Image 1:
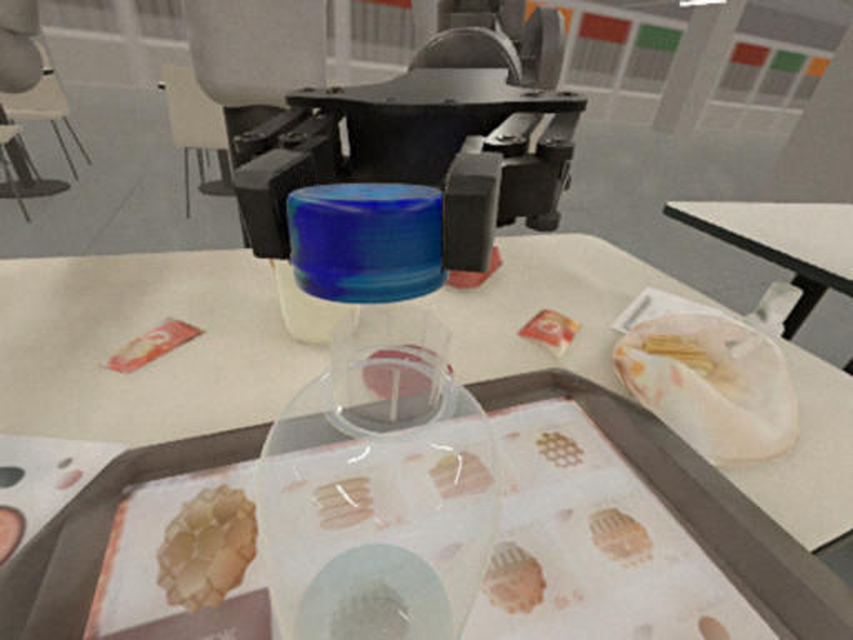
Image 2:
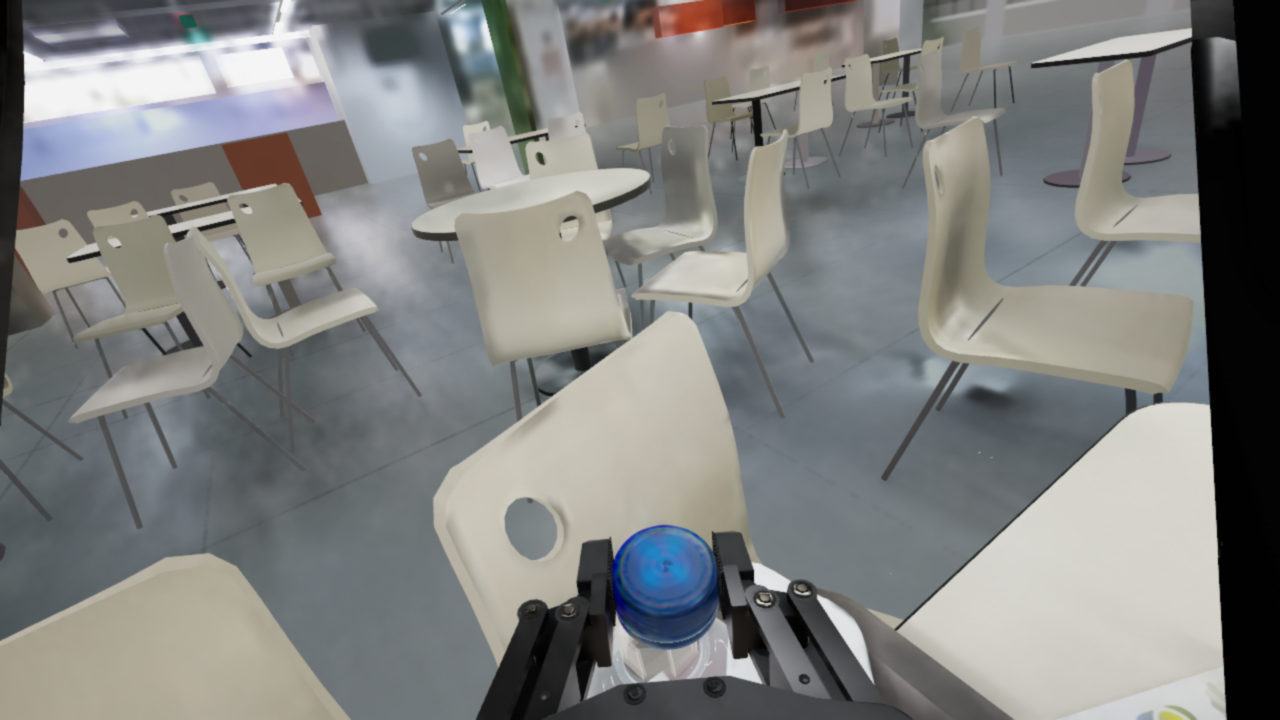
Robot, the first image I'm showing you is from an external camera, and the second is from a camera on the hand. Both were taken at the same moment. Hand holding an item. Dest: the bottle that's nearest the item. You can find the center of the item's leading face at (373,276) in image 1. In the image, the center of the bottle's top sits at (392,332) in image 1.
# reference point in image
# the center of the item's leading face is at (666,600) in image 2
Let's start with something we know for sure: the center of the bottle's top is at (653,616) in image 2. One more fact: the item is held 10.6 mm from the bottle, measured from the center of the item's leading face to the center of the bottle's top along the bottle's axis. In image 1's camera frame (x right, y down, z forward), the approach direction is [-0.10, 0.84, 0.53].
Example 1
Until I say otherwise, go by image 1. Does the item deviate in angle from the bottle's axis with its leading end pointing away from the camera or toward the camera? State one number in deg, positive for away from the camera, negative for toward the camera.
-8

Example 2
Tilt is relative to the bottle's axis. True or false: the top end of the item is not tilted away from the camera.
False

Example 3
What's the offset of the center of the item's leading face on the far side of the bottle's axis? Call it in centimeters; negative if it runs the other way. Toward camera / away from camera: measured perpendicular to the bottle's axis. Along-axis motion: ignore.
+0.47

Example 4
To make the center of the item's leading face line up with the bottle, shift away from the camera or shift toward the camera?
Toward
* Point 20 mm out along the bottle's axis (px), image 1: (398,244)
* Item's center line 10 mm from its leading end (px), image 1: (371,228)
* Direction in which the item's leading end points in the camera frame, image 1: [-0.01, 0.91, 0.42]
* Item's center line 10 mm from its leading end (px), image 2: (665,580)
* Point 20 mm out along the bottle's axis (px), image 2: (642,572)
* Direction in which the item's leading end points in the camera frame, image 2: [0.06, 0.83, 0.56]
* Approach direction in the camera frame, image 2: [0.17, 0.87, 0.46]
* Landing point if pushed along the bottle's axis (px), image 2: (671,623)
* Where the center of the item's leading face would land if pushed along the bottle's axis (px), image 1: (372,319)
